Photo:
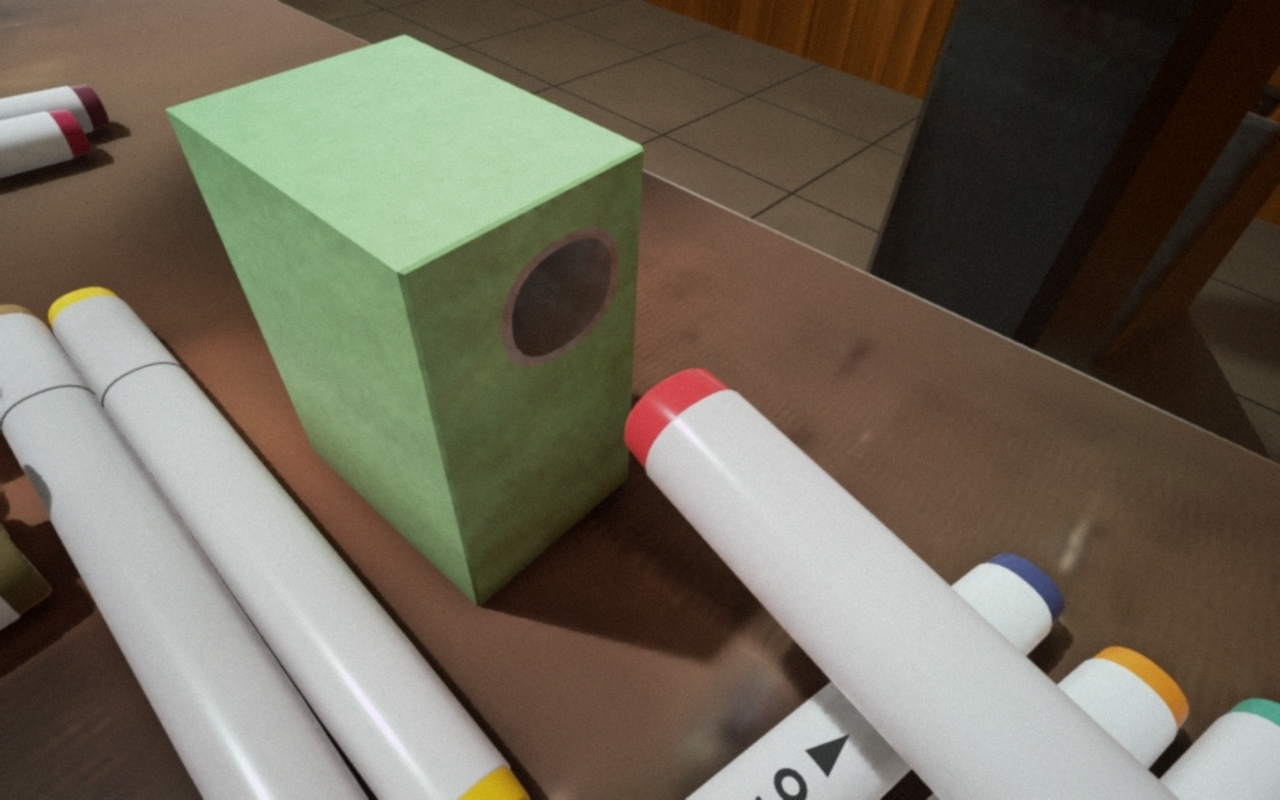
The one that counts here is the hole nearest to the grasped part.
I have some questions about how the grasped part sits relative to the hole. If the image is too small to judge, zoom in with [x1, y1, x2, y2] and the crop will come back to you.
[350, 50, 1100, 800]
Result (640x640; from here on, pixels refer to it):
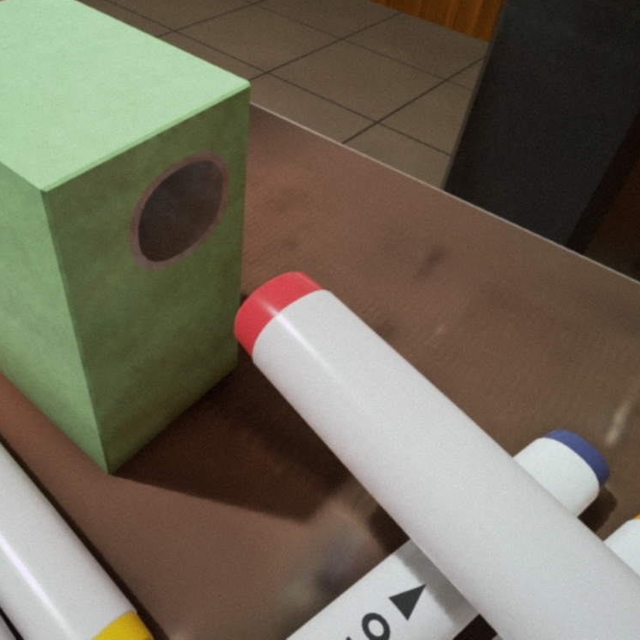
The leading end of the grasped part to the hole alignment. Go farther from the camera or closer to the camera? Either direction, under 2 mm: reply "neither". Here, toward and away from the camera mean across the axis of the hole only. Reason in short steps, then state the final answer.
Leading end at (268, 303), hole at (182, 212)
Gap along the axis ≈ 21.2 mm
Pushed straight in, it lands at (170, 239)
Its miss has a component of 4.4 px farther from the camera
Scale that way ≈ 3.48 px/mm
Offset = 4.4 / 3.48 = 1.3 mm
Answer: neither
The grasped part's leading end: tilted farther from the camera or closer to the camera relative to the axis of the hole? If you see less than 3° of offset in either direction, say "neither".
neither
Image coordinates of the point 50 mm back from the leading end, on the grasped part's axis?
(542, 579)
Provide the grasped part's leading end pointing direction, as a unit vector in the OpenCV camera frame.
[-0.63, -0.64, 0.44]
